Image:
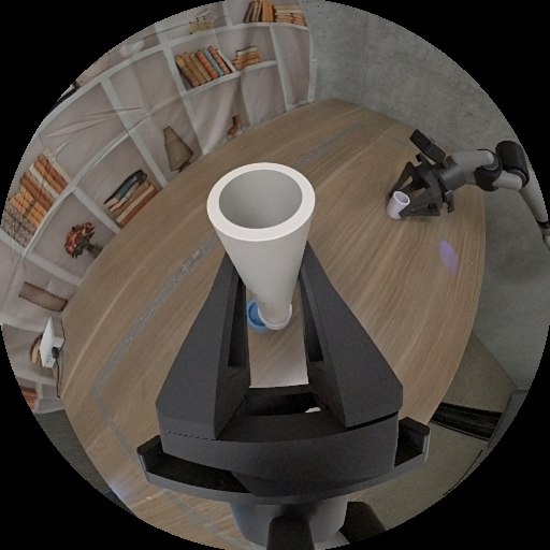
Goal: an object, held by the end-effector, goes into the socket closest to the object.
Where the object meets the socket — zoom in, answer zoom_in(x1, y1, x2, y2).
zoom_in(220, 250, 330, 360)
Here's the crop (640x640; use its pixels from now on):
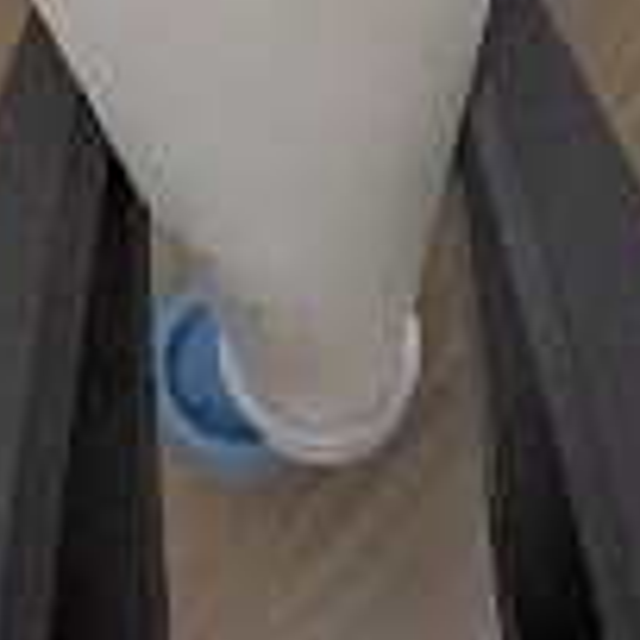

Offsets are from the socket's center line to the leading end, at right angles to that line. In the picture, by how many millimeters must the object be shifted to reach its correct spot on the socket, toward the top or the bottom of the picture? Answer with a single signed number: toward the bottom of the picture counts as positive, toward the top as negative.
-5.3 mm

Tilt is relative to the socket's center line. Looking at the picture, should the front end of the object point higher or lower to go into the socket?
lower

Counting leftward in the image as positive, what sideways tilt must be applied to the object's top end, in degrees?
4.5°

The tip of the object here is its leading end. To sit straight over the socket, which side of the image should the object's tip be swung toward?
Right

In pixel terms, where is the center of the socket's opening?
(244, 361)

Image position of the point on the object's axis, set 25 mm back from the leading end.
(321, 362)

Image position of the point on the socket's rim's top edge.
(246, 282)

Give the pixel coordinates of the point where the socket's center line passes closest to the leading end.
(241, 358)

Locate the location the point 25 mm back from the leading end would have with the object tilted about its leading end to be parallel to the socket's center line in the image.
(310, 356)

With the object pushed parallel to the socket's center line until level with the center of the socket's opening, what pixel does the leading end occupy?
(326, 385)
